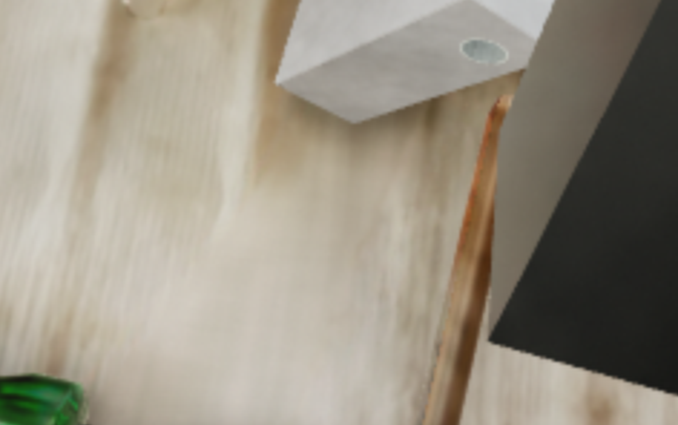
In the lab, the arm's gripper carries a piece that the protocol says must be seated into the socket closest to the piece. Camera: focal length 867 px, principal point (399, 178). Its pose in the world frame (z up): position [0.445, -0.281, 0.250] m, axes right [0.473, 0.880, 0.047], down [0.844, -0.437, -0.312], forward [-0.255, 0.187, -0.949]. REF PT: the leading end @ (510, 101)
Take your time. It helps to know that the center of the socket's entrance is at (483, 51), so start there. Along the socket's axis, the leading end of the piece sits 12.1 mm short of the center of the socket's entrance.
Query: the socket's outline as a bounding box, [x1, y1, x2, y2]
[461, 40, 506, 63]
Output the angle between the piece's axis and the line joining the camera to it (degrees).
65 degrees
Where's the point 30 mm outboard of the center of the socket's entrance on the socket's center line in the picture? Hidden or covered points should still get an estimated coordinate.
(456, 168)
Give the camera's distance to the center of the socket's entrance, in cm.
20.7 cm
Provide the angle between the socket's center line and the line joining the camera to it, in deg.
62 degrees
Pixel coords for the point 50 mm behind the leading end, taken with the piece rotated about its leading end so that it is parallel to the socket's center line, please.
(463, 315)
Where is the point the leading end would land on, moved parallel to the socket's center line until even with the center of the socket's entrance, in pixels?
(520, 55)
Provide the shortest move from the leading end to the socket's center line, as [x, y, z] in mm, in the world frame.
[-5.6, -6.2, -2.7]
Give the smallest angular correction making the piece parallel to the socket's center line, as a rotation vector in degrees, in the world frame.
[0, 0, 0]
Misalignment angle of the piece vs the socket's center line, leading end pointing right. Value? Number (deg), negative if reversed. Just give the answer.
0
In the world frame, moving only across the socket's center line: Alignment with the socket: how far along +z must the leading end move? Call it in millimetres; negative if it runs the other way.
-2.7
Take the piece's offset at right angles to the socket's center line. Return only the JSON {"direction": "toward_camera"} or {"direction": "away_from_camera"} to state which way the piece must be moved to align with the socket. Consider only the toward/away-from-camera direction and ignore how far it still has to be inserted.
{"direction": "away_from_camera"}
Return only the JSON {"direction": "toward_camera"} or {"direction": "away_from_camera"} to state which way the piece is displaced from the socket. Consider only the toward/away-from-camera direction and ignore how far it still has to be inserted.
{"direction": "toward_camera"}
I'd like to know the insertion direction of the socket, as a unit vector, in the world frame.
[-0.74, 0.67, 0.00]
